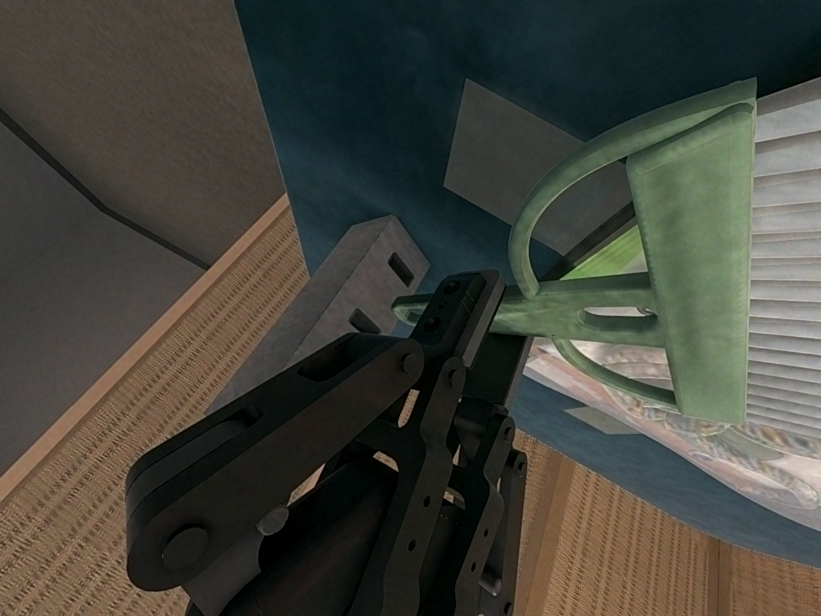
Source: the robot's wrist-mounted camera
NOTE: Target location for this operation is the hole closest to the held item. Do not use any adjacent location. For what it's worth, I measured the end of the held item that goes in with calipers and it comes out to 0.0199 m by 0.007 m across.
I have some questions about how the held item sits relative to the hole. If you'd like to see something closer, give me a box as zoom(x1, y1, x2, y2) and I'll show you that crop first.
zoom(330, 230, 460, 360)
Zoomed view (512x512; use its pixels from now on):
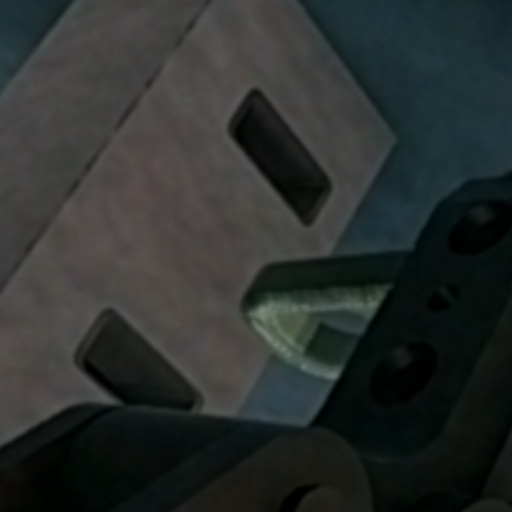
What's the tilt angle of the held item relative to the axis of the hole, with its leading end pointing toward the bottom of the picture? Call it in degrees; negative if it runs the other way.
1
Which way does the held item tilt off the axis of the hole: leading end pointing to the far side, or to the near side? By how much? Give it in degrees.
far side, 1°
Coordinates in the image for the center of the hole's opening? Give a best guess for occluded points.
(141, 380)
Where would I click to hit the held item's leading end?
(264, 318)
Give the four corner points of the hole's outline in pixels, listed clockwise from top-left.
(111, 312), (200, 397), (170, 446), (77, 363)
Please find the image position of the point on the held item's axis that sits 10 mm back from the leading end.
(314, 319)
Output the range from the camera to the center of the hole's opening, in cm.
18.6 cm
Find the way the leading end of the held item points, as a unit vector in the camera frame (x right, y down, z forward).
[-0.70, -0.01, 0.71]
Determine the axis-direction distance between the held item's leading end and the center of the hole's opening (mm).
27 mm
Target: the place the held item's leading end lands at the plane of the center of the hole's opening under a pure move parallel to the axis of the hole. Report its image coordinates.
(143, 311)
